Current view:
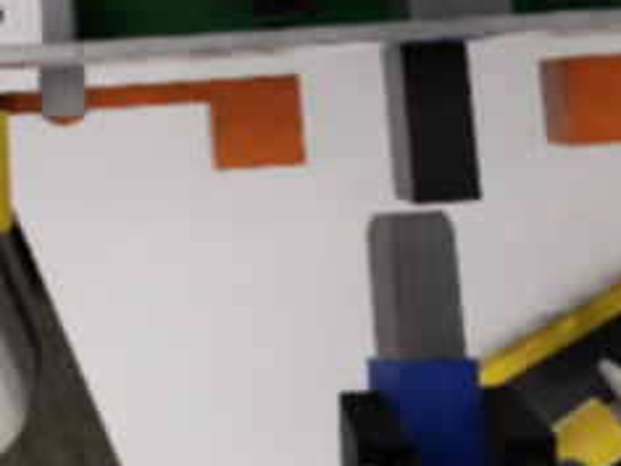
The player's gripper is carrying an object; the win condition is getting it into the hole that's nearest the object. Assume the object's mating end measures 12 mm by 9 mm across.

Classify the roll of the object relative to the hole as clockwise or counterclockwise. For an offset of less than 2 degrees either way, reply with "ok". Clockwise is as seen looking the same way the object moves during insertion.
Clockwise
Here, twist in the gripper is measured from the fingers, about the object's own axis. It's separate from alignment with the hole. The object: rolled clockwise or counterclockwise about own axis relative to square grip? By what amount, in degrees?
Clockwise, 13 degrees
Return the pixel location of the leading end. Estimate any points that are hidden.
[408, 211]
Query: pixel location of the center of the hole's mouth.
[452, 38]
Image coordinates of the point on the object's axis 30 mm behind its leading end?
[424, 403]
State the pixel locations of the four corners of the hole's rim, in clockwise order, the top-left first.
[405, 42], [421, 39], [500, 34], [480, 38]
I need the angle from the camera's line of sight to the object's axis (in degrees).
90 degrees
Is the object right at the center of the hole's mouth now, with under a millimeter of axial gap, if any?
No
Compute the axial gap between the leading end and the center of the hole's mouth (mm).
28 mm
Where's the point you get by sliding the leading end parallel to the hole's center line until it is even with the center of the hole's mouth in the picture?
[393, 42]
